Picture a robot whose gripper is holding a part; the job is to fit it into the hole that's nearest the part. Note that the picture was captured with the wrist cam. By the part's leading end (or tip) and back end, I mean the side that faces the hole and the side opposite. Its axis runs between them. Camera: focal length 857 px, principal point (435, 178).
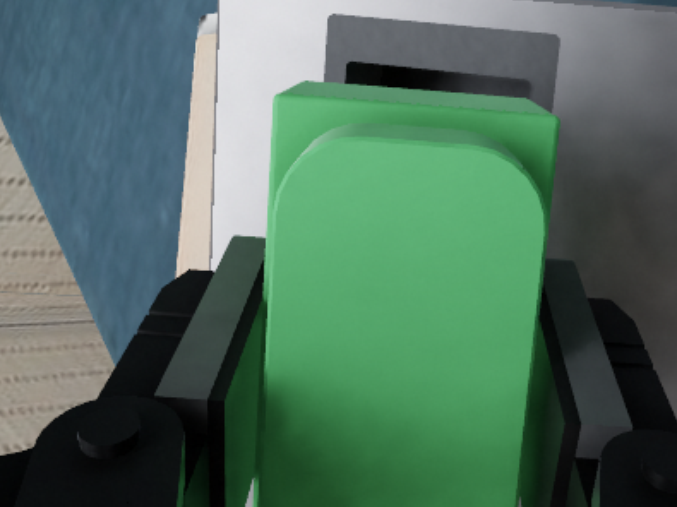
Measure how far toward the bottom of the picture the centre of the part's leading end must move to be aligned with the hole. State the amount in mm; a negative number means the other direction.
-0.4

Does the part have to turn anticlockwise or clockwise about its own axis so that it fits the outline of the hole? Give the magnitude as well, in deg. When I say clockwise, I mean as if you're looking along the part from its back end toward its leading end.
clockwise, 0.3 degrees

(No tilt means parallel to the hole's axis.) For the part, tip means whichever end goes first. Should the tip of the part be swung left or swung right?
It should be swung right.

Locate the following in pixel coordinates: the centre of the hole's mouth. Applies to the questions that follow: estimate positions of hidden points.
(421, 250)

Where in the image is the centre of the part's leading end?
(398, 312)

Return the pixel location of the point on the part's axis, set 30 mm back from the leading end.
(395, 404)

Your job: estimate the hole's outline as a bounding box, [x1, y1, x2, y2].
[325, 60, 531, 434]

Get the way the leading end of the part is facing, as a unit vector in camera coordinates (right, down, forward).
[-0.03, -0.18, 0.98]

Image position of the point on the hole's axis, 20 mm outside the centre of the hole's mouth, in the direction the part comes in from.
(388, 283)

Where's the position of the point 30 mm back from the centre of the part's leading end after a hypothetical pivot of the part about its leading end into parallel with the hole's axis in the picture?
(319, 402)

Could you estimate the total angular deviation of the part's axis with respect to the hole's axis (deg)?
16.0 degrees
